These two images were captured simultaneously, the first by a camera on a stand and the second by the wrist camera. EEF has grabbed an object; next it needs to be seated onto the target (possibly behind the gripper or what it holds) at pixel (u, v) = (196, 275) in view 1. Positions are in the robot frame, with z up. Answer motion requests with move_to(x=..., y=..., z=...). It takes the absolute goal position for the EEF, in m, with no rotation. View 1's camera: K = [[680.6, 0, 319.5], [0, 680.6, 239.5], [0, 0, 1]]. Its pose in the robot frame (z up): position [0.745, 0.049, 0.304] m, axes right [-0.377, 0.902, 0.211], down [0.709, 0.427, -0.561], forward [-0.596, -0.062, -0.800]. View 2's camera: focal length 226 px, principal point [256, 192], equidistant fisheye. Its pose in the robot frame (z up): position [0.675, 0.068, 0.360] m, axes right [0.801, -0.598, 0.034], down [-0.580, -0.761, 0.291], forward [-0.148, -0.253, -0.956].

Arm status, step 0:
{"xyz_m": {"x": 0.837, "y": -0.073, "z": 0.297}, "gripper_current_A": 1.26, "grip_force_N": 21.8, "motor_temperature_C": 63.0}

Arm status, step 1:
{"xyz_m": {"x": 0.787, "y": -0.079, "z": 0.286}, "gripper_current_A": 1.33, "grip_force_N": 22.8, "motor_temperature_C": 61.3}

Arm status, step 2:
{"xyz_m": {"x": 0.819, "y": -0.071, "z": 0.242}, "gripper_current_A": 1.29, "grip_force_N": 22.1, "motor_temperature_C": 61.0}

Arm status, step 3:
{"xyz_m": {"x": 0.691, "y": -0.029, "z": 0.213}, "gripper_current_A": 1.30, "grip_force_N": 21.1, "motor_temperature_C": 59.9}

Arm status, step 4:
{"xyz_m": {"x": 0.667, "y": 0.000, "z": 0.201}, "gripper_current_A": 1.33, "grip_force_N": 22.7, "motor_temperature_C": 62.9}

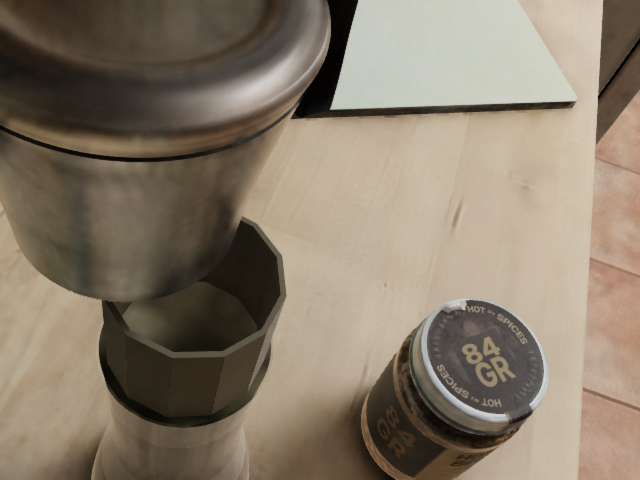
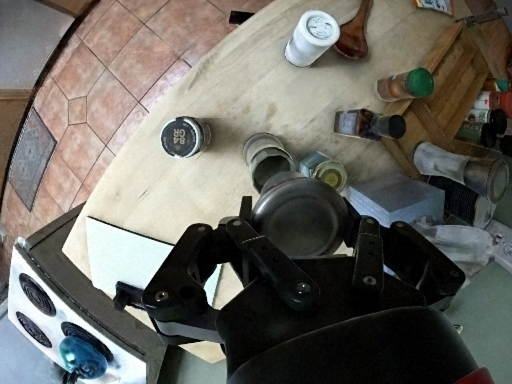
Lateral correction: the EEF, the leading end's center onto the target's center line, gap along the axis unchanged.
move_to(x=0.669, y=0.019, z=0.201)
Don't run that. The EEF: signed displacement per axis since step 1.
{"x": -0.120, "y": 0.079, "z": -0.085}
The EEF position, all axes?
{"x": 0.667, "y": 0.000, "z": 0.201}
